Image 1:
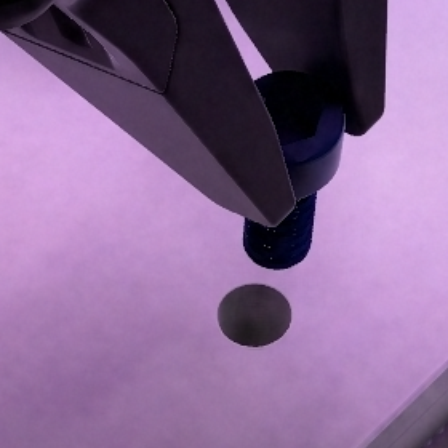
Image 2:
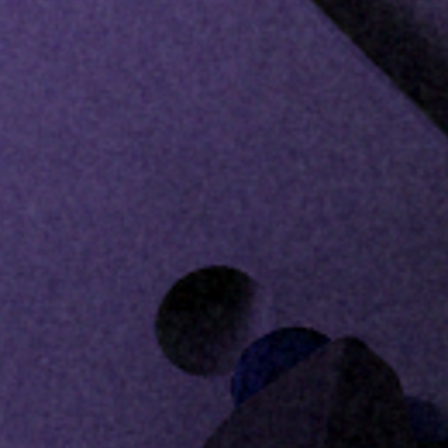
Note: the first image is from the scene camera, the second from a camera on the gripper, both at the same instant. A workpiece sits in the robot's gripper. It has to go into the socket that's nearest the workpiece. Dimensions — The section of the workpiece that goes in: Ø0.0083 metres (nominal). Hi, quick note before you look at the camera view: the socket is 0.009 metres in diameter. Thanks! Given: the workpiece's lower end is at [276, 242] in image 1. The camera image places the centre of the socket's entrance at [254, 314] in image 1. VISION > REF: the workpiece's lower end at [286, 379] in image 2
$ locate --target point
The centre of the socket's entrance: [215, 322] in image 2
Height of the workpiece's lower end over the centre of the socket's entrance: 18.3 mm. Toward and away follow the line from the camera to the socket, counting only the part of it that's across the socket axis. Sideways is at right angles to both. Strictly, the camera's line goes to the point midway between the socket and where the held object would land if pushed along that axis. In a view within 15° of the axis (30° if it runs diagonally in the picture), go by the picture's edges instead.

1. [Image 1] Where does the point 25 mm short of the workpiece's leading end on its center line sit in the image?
[291, 132]
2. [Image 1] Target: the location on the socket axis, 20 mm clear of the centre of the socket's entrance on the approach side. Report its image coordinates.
[251, 224]
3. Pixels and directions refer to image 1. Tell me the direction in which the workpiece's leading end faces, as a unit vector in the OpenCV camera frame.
[-0.08, 0.49, 0.87]
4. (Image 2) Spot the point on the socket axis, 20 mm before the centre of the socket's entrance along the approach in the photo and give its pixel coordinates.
[268, 429]
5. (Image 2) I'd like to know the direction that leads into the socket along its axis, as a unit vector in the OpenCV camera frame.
[-0.18, -0.30, 0.94]
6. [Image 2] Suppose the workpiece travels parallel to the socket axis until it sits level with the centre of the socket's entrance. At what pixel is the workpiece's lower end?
[236, 287]
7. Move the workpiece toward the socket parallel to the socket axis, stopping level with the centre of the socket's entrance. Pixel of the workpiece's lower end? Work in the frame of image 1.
[278, 324]
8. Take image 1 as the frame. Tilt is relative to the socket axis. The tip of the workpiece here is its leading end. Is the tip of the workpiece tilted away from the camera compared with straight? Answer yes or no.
yes
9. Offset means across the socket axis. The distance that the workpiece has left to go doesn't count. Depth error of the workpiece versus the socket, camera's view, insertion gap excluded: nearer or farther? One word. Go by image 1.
nearer
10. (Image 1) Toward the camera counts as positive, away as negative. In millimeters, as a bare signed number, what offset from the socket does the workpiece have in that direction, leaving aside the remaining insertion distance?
1
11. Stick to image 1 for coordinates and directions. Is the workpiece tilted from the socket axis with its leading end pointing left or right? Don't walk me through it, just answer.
left
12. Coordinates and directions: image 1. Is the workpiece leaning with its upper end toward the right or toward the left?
Its upper end is leaning toward the right.
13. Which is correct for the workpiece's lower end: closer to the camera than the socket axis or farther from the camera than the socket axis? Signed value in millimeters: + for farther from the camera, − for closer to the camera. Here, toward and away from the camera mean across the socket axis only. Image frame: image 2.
-2
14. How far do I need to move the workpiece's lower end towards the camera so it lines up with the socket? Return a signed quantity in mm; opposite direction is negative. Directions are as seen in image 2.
-2
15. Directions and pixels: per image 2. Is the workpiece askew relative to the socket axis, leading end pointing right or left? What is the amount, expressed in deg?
left, 5°
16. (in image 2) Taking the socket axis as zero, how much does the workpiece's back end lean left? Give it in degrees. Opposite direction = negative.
-5
